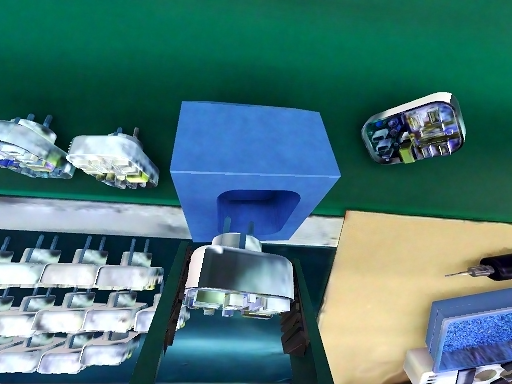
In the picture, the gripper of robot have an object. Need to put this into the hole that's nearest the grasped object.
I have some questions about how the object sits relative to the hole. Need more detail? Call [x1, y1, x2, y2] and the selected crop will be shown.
[100, 130, 320, 350]
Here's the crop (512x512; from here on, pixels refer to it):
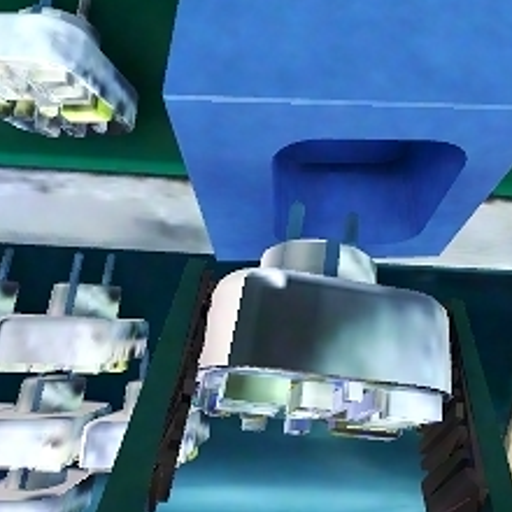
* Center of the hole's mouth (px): x=358, y=203
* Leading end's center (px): x=326, y=207
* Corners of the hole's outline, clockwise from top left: x=270, y=137, x=480, y=141, x=413, y=243, x=273, y=246
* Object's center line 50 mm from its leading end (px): x=308, y=367
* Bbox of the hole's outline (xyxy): [270, 137, 480, 246]
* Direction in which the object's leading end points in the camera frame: [0.06, -0.81, 0.58]
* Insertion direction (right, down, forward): [-0.07, -0.85, 0.52]
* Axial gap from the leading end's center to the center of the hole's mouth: 2 mm
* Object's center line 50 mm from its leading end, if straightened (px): x=331, y=369
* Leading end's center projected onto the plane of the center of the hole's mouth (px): x=325, y=203
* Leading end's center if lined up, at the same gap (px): x=359, y=207
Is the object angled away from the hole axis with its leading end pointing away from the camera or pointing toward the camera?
Away
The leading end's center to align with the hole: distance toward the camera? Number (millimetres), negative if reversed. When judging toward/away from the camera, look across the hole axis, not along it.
-1
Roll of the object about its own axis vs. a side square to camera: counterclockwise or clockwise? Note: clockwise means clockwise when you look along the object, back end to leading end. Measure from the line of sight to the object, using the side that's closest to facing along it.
Clockwise
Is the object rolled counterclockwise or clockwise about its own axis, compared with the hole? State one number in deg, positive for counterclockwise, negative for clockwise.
-9
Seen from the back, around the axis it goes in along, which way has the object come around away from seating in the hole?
Clockwise
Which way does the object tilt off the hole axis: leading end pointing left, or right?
Right
